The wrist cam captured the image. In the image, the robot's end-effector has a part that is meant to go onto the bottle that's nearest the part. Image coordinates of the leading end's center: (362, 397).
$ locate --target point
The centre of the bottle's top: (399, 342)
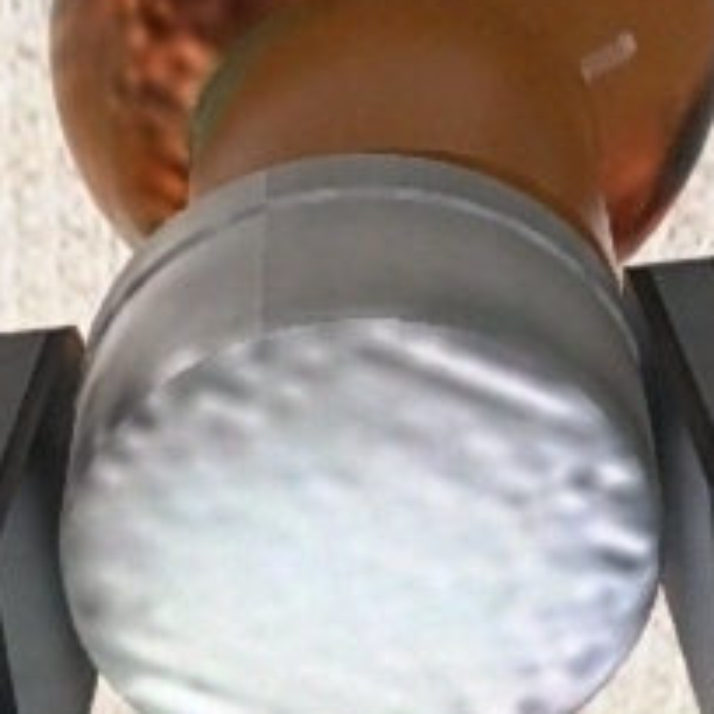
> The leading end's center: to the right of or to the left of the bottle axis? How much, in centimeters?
left, 0.3 cm
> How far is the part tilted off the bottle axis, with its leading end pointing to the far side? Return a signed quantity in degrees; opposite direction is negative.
3
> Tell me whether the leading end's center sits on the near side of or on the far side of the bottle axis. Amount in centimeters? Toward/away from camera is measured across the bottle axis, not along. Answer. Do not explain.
0.0 cm
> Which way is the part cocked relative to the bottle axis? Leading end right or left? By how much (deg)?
0°
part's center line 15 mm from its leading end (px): (369, 530)
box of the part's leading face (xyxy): [79, 151, 640, 617]
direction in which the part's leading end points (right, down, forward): [-0.03, -0.43, 0.90]
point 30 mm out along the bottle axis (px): (424, 630)
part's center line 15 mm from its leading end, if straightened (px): (370, 539)
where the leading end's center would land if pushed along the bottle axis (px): (359, 346)
